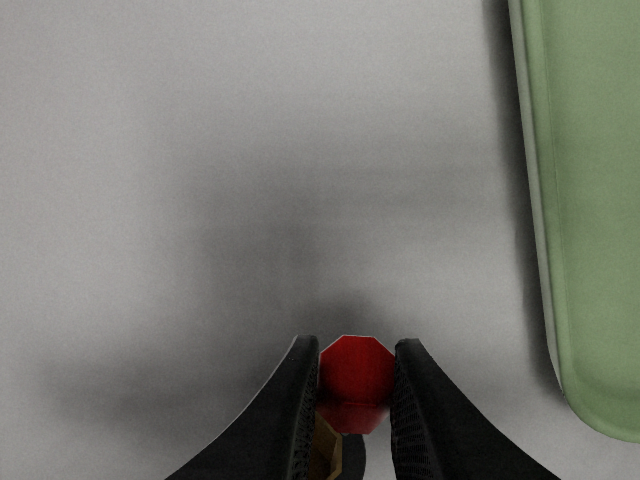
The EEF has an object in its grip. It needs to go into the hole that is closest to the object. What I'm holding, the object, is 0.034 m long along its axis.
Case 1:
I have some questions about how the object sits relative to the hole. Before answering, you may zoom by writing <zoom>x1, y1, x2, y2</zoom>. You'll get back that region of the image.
<zoom>210, 180, 510, 480</zoom>
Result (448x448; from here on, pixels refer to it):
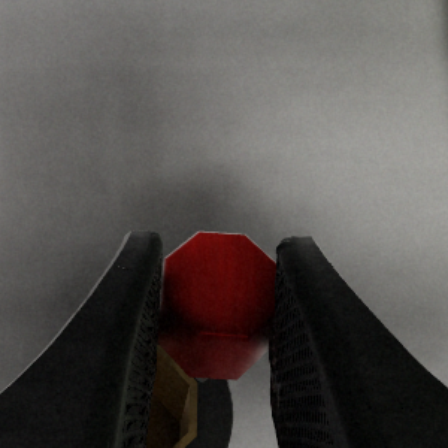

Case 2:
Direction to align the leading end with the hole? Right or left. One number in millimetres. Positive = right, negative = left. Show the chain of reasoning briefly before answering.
Leading end at (201, 376), hole at (133, 404)
Gap along the axis ≈ 14.5 mm
Pushed straight in, it lands at (193, 407)
Its miss has a component of 58.7 px right
Scale that way ≈ 5.34 px/mm
Offset = 58.7 / 5.34 = 11.0 mm
Answer: -11.0

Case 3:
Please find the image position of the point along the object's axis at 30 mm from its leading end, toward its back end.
(219, 295)

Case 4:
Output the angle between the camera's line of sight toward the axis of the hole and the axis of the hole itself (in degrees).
20°

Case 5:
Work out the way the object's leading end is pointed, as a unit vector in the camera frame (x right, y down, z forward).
[-0.05, 0.67, 0.74]

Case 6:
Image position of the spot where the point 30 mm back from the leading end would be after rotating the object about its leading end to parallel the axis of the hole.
(223, 294)

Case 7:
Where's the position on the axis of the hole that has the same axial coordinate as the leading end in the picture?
(137, 372)

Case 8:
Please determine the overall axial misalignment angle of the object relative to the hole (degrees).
1°
